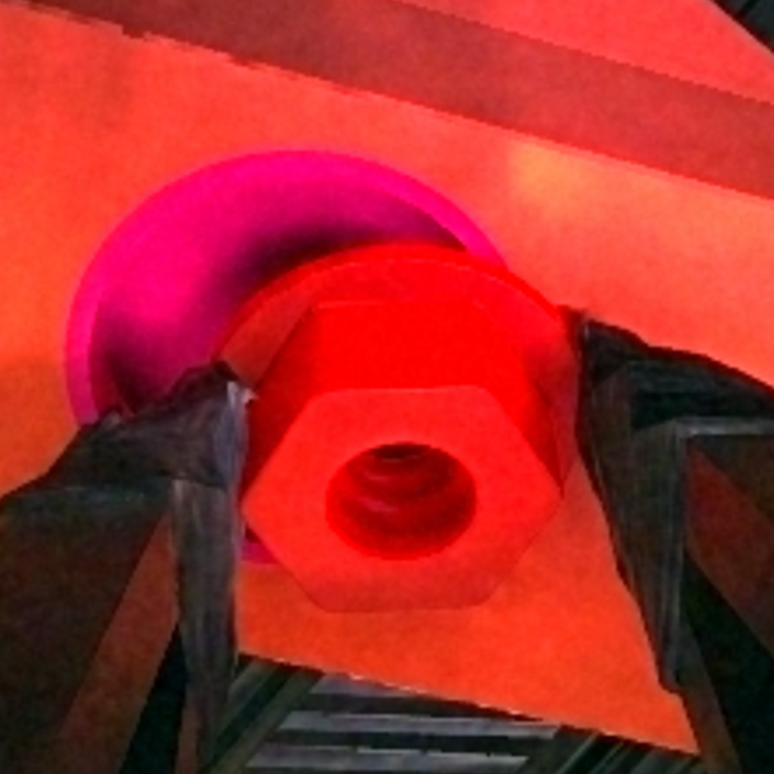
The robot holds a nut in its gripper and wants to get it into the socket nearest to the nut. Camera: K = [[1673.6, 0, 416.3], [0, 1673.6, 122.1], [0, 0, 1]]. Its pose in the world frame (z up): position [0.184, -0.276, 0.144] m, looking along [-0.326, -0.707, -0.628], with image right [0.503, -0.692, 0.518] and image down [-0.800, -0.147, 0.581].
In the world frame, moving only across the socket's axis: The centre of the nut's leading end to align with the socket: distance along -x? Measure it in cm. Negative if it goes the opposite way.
+0.3
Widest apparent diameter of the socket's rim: 419 px
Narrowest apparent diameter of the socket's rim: 371 px
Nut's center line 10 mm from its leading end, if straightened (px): (397, 460)
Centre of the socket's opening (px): (299, 368)
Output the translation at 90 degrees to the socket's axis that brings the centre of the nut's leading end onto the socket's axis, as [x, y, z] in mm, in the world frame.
[-2.9, 6.8, -4.8]
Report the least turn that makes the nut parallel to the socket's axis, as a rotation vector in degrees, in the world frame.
[-5, 6, -4]
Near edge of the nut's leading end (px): (399, 239)
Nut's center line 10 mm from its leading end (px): (399, 475)
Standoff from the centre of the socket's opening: 0.4 cm
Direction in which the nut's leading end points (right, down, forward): [-0.05, -0.48, 0.88]
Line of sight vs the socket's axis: 28.3 degrees
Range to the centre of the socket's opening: 15.4 cm
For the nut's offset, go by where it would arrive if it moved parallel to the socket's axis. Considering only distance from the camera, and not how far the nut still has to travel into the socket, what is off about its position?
It is too far from the camera
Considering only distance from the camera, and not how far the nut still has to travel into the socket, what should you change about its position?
Move it closer to the camera
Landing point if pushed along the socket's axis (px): (393, 382)
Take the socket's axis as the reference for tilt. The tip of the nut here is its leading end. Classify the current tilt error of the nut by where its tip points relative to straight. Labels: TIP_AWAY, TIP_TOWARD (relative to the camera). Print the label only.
TIP_TOWARD
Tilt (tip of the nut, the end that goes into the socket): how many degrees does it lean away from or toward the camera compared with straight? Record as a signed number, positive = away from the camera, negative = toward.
-8.6°
